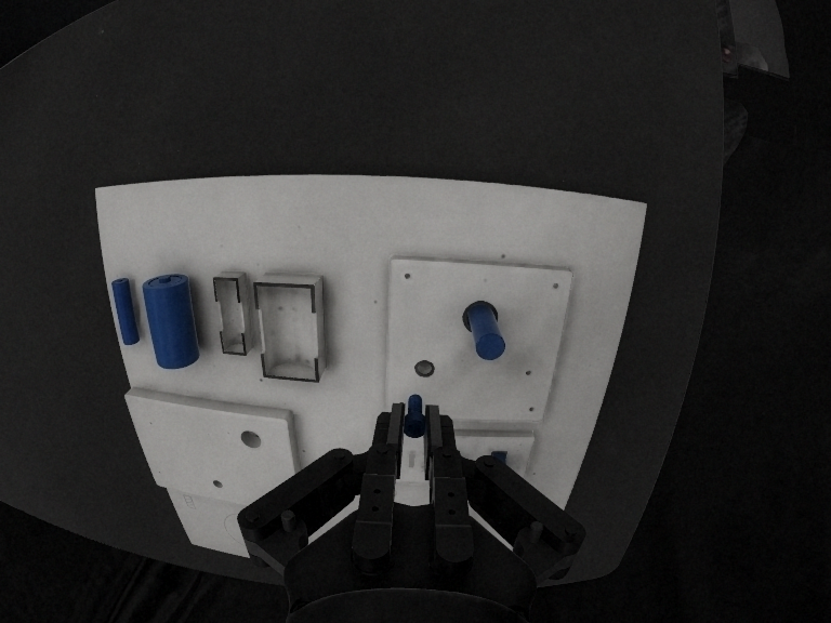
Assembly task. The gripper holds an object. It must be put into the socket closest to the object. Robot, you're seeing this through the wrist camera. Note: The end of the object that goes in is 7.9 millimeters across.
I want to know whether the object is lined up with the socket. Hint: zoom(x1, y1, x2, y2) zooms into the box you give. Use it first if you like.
zoom(360, 330, 470, 440)
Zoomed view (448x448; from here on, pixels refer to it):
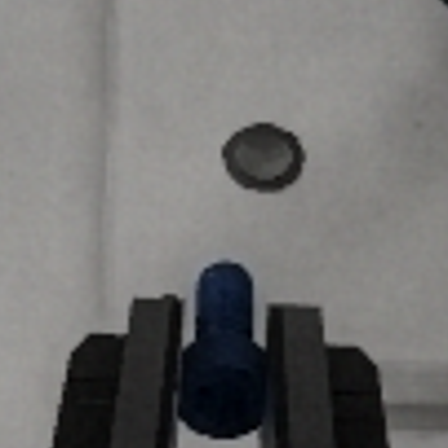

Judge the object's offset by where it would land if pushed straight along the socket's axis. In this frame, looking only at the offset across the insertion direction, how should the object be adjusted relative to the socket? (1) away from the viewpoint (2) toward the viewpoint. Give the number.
2

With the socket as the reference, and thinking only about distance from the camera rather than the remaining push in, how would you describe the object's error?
Further from the camera than the target
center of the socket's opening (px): (264, 158)
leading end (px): (225, 284)
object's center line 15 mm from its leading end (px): (224, 345)
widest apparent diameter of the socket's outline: 56 px
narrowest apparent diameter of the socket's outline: 47 px
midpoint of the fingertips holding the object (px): (222, 390)
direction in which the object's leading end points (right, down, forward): [0.01, -0.37, 0.93]
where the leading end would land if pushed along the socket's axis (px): (231, 166)
